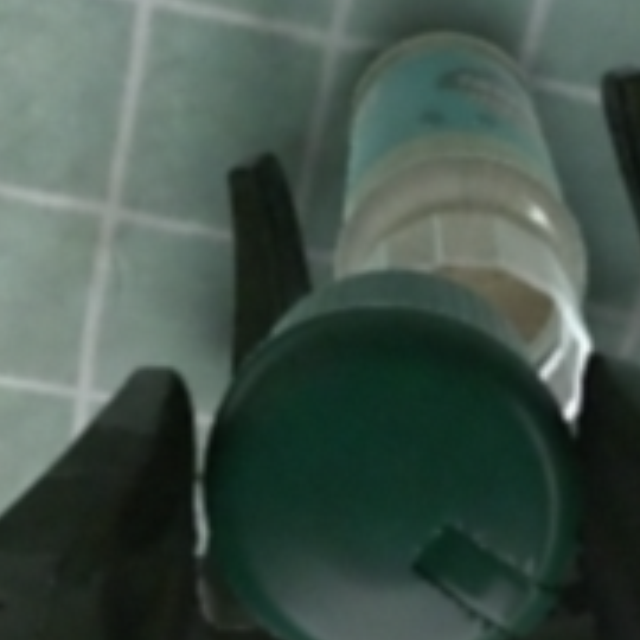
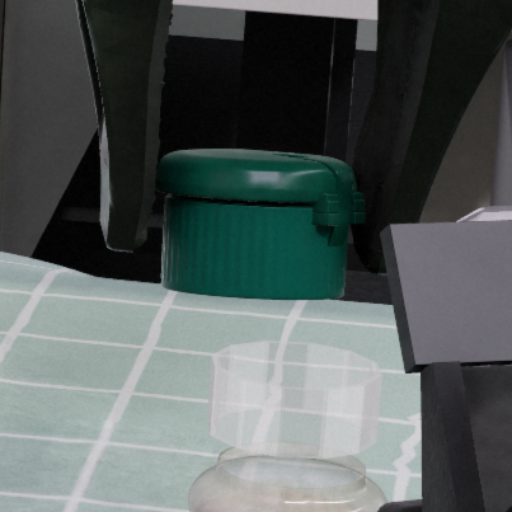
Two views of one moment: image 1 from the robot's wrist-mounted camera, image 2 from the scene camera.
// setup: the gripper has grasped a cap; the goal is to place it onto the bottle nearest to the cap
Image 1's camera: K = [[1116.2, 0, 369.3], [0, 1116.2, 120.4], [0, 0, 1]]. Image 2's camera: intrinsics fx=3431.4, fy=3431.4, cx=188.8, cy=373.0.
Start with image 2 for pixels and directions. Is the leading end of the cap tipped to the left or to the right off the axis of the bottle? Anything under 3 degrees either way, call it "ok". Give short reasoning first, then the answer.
Leading end at [252, 291]
20 mm back along its center line: [257, 181]
If it were straight, that would be at [260, 184]
The difference has a component of 2.8 px to the left
At about 5.55 px/mm, that's 2.8 / 5.55 = 0.5 mm
Its back end leans asin(0.5 / 20) = 1° that way, so its leading end points to the right
Answer: ok

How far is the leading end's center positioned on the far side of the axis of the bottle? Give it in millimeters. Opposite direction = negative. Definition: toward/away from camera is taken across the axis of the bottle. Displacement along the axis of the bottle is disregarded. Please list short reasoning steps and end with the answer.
Image 2: leading end at [252, 291], bottle at [296, 364]
Image 1: leading end at [395, 408], bottle at [465, 368]
Let g be the gap along the axis, d the offset away from image 2's camera, and s the offset to the right in image 2
s ≈ -8.9 mm
In image 2 it looks 12.6 mm out along the axis: 0.96 g + 0.28 d = 12.6
In image 1 it looks 3.7 mm out along the axis: 0.52 g - 0.82 d + 0.22 s = 3.7
Solving: g = 12.8 mm, d = 1.2 mm
Answer: 1.2

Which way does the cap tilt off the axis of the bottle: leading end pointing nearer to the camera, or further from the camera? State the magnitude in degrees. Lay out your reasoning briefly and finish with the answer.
If it were straight, the cap would be seen about 75° from end-on
It's seen about 85° from end-on
Its back end leans 85 - 75 = 10° further from the camera, so its leading end points nearer to the camera
Answer: 10 degrees nearer

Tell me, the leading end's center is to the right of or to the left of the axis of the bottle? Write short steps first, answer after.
Leading end at [252, 291], bottle at [296, 364]
Gap along the axis ≈ 12.8 mm
Pushed straight on, it lands at [247, 359]
Its miss has a component of 49.0 px to the left
Scale that way ≈ 5.49 px/mm
Offset = 49.0 / 5.49 = 8.9 mm
Answer: Left

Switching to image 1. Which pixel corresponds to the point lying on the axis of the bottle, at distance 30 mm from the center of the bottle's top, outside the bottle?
[481, 529]

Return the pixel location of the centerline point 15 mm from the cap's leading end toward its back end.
[395, 468]

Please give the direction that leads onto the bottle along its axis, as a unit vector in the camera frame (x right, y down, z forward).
[0.03, -0.33, 0.95]

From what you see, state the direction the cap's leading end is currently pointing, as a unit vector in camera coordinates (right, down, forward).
[0.03, -0.15, 0.99]

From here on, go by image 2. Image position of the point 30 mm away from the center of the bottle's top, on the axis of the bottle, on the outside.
[308, 204]

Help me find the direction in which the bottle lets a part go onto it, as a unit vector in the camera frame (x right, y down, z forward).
[-0.07, 0.96, 0.28]

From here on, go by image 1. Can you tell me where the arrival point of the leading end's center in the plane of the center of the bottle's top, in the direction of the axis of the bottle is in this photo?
[396, 350]

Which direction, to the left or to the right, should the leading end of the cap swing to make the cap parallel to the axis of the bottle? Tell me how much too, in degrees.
1 degree right

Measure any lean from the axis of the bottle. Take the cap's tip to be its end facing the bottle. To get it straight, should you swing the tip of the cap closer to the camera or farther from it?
closer

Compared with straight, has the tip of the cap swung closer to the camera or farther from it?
farther
